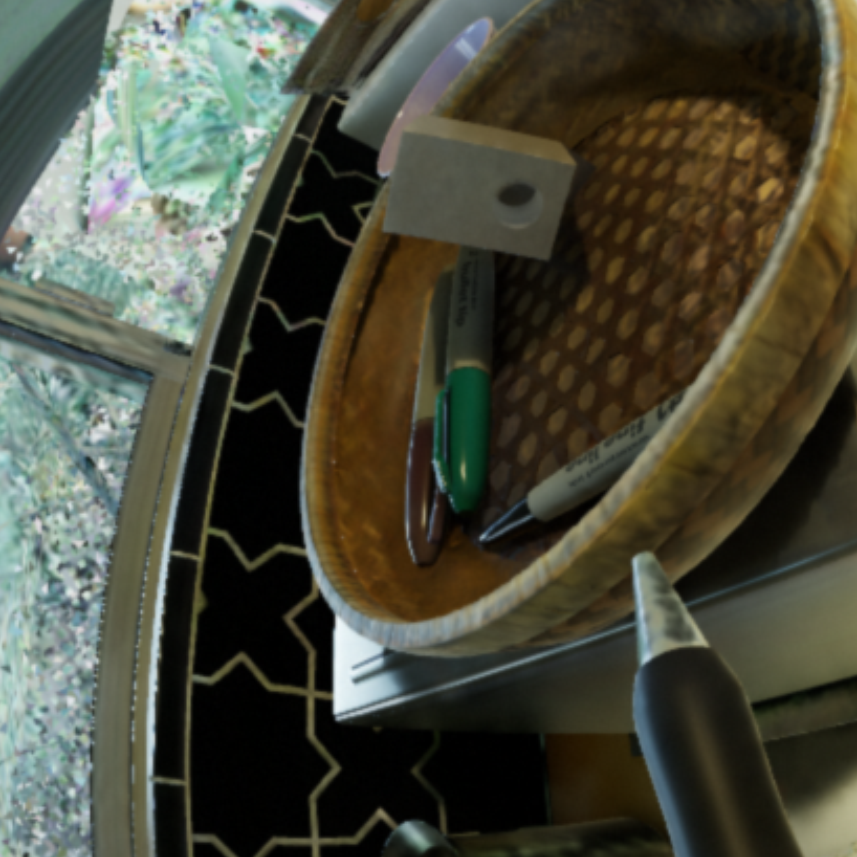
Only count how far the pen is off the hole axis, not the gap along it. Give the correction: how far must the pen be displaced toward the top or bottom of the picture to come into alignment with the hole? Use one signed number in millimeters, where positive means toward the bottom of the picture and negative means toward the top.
-4.7 mm
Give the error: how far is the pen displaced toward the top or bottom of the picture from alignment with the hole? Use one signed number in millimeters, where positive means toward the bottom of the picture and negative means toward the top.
+4.7 mm
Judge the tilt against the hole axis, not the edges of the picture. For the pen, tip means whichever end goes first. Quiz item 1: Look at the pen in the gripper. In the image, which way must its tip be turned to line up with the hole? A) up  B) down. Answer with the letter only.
B
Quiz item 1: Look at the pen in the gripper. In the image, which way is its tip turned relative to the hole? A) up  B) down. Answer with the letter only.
A
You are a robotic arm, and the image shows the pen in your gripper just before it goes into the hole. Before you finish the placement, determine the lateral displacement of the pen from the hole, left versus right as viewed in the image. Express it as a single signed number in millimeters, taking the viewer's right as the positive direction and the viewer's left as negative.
+7.1 mm
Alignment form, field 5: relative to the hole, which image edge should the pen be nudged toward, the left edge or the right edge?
Left edge
